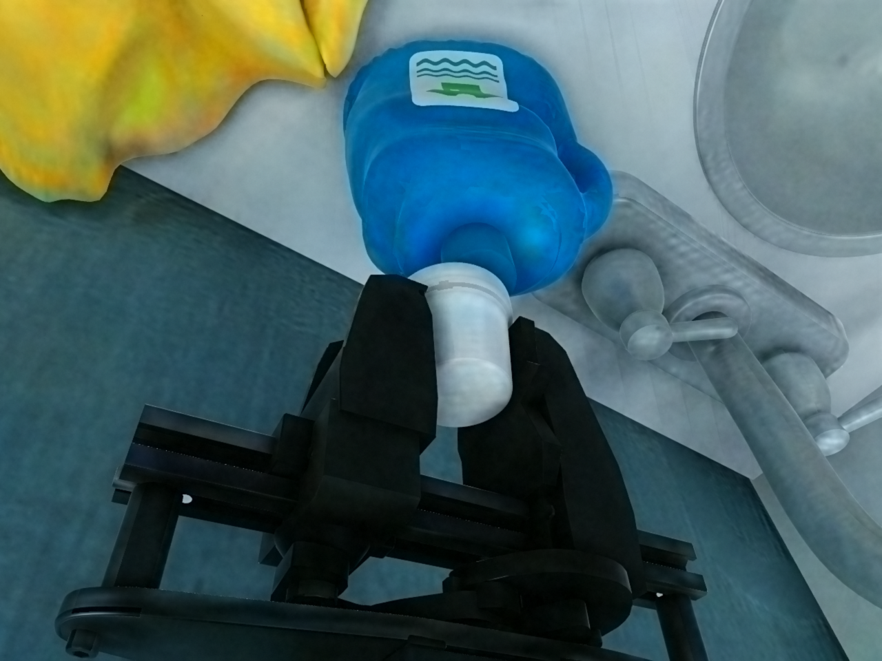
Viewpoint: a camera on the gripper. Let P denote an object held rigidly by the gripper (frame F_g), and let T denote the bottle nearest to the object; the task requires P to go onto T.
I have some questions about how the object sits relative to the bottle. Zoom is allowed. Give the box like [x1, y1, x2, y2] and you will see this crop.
[320, 160, 570, 410]
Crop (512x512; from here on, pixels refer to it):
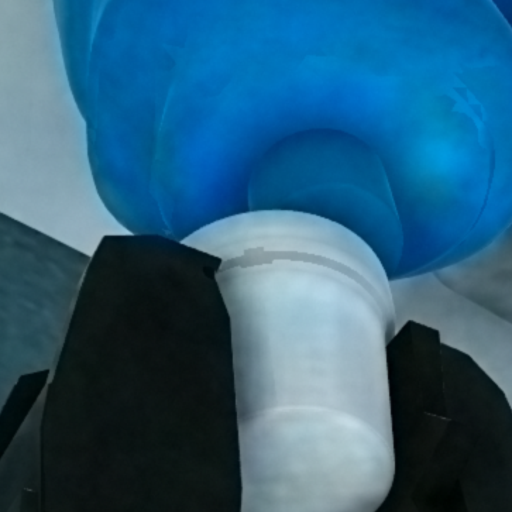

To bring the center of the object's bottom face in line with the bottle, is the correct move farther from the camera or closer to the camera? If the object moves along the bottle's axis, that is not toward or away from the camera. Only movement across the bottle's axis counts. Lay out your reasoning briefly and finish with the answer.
Leading end at (266, 304), bottle at (329, 250)
Gap along the axis ≈ 4.8 mm
Pushed straight on, it lands at (263, 278)
Its miss has a component of 17.6 px farther from the camera
Scale that way ≈ 8.08 px/mm
Offset = 17.6 / 8.08 = 2.2 mm
=> Closer

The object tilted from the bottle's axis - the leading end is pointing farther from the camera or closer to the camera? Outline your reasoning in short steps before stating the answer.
Leading end at (266, 304)
20 mm back along its center line: (285, 451)
If it were straight, that would be at (280, 432)
The difference has a component of 21.0 px farther from the camera
At about 8.46 px/mm, that's 21.0 / 8.46 = 2.5 mm
Its tail end leans asin(2.5 / 20) = 7° that way, so its leading end points closer to the camera
=> Closer

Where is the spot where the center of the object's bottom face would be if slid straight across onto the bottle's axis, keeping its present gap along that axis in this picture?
(334, 276)

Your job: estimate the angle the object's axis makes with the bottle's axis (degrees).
7°

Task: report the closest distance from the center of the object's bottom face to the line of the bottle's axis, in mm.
7.5 mm
